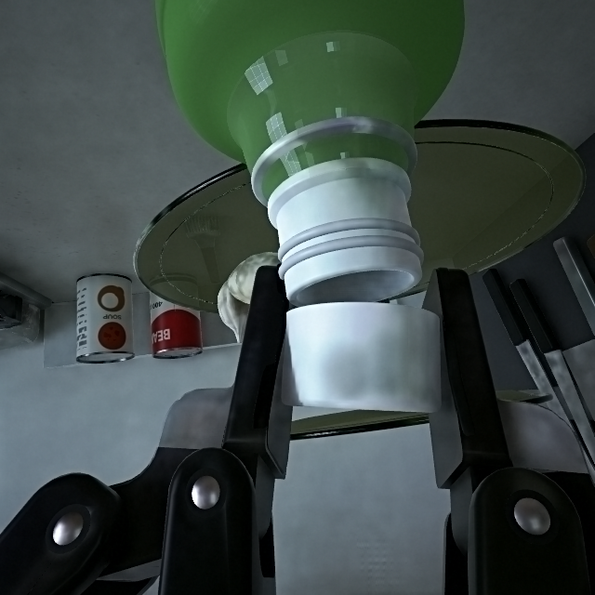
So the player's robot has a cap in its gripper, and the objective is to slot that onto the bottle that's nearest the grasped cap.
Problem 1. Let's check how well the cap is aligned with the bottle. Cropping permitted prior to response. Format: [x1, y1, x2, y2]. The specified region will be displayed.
[220, 240, 450, 470]
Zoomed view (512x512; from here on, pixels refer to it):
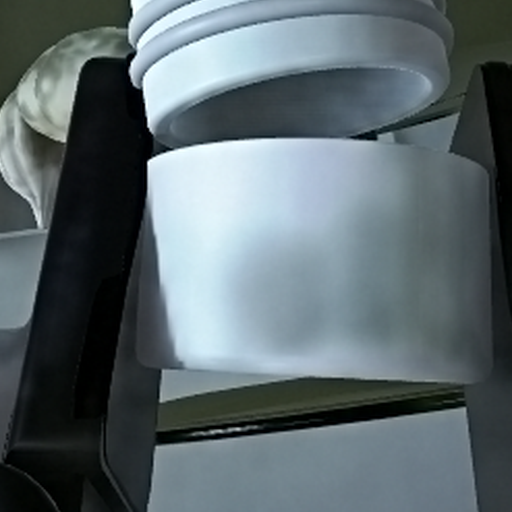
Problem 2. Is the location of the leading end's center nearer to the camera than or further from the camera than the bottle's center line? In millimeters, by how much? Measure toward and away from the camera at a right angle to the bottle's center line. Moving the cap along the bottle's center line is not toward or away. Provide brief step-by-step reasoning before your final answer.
Leading end at (310, 177), bottle at (298, 115)
Gap along the axis ≈ 4.6 mm
Pushed straight on, it lands at (300, 127)
Its miss has a component of 12.4 px further from the camera
Scale that way ≈ 2.9 px/mm
Offset = 12.4 / 2.9 = 4.3 mm
Answer: Further, 4.3 mm
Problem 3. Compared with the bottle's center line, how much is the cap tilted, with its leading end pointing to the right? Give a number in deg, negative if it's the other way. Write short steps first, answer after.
Leading end at (310, 177)
10 mm back along its center line: (308, 291)
If it were straight, that would be at (331, 289)
The difference has a component of 22.2 px to the left
At about 11.76 px/mm, that's 22.2 / 11.76 = 1.9 mm
Its back end leans asin(1.9 / 10) = 11° that way, so its leading end points to the right
Answer: 11
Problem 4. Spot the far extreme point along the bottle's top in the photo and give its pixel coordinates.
(304, 149)
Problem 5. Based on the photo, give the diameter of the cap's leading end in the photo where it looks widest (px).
347 px
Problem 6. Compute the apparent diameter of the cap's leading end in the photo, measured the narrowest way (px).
69 px
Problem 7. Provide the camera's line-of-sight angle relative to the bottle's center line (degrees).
75°
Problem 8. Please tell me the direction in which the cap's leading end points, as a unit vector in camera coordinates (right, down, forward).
[0.05, -0.97, 0.25]
